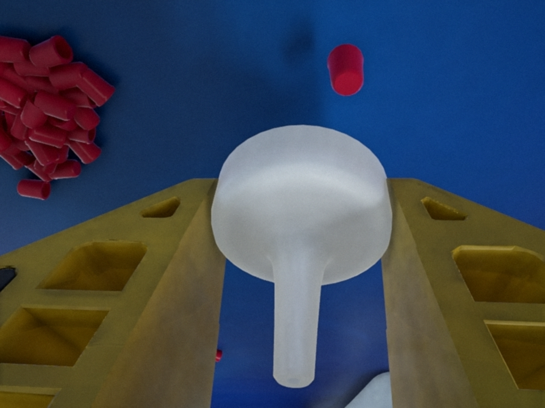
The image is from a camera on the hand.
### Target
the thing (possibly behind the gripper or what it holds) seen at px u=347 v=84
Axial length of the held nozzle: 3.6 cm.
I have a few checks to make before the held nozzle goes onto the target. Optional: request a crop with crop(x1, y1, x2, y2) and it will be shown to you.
crop(100, 68, 440, 408)
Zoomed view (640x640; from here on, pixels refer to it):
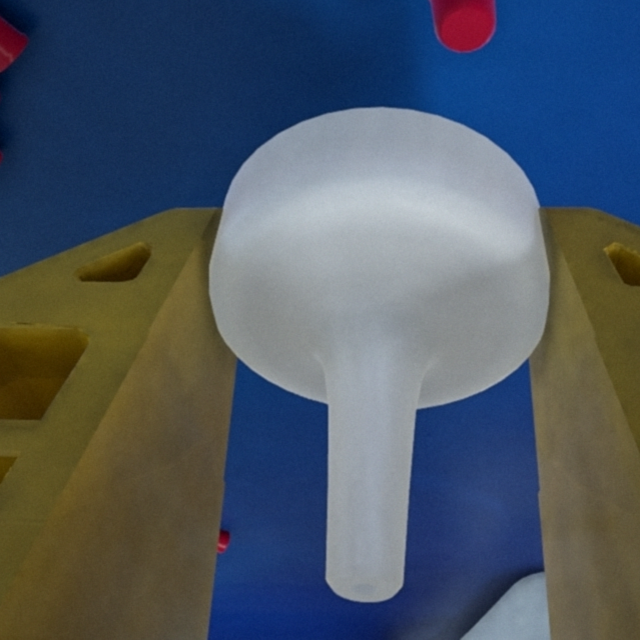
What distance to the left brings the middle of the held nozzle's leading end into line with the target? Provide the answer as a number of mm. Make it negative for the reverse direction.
-10.2
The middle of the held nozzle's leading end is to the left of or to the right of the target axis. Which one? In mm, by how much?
10.2 mm left
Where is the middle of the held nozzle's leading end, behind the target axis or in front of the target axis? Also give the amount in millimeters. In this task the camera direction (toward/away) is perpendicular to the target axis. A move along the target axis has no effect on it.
5.9 mm behind
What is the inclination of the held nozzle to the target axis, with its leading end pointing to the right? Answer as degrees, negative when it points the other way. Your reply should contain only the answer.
0.7
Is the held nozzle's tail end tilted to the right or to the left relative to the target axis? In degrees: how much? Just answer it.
0.7° left
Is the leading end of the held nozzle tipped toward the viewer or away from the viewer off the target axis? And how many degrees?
2.1° away
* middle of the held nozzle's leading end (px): (379, 236)
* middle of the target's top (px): (465, 30)
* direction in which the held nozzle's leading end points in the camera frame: [0.08, -0.71, 0.70]
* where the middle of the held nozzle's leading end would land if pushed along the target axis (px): (383, 78)
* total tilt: 2.2°
